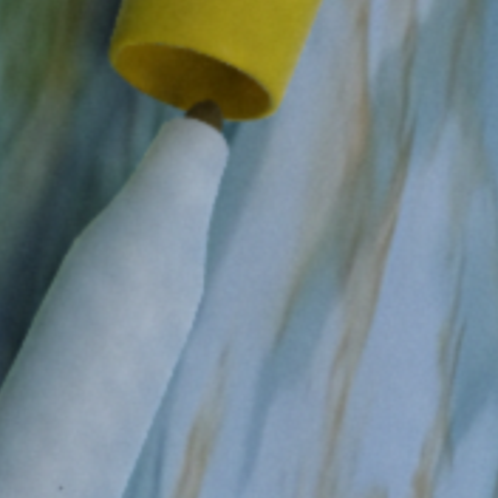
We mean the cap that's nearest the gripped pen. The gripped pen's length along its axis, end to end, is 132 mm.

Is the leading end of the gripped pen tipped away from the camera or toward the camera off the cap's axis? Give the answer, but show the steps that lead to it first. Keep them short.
If it were straight, the gripped pen would be seen about 69° from end-on
It's seen about 63° from end-on
Its tail end leans 69 - 63 = 6° toward the camera, so its leading end points away from the camera
=> Away
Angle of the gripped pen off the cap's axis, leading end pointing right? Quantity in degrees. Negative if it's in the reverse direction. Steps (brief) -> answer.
Leading end at (212, 102)
20 mm back along its center line: (81, 396)
If it were straight, that would be at (104, 416)
The difference has a component of 28.7 px left
At about 17.82 px/mm, that's 28.7 / 17.82 = 1.6 mm
Its tail end leans asin(1.6 / 20) = 5° that way, so its leading end points right
=> 5
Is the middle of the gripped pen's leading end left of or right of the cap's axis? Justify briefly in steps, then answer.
Leading end at (212, 102), cap at (192, 82)
Gap along the axis ≈ 0.6 mm
Pushed straight in, it lands at (215, 92)
Its miss has a component of 25.5 px right
Scale that way ≈ 17.08 px/mm
Offset = 25.5 / 17.08 = 1.5 mm
=> Right
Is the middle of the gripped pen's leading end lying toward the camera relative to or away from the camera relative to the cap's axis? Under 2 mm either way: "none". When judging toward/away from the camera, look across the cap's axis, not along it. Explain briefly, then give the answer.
Leading end at (212, 102), cap at (192, 82)
Gap along the axis ≈ 0.6 mm
Pushed straight in, it lands at (215, 92)
Its miss has a component of 2.8 px away from the camera
Scale that way ≈ 6.11 px/mm
Offset = 2.8 / 6.11 = 0.5 mm
=> none
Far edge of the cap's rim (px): (183, 108)
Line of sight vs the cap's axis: 69 degrees
